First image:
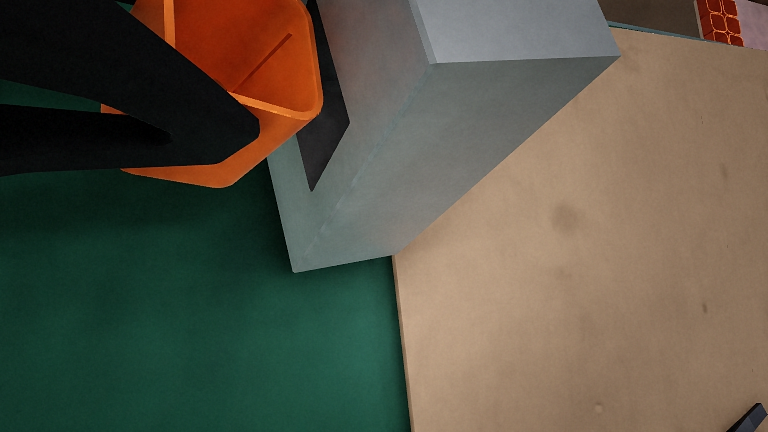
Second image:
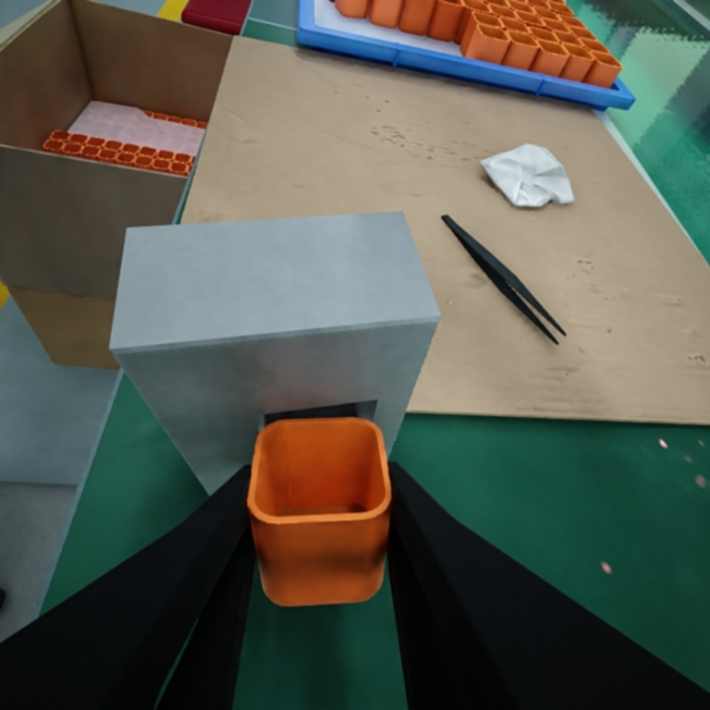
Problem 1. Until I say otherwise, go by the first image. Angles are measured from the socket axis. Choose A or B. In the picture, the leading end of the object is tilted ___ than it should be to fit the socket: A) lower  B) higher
A
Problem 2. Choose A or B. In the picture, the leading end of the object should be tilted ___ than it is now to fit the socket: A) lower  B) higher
B
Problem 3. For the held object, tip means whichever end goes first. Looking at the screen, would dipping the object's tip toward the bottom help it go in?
No
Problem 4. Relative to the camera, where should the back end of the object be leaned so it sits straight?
Away from the camera
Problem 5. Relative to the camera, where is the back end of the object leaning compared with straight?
Toward the camera
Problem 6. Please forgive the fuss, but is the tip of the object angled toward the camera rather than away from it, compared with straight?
No
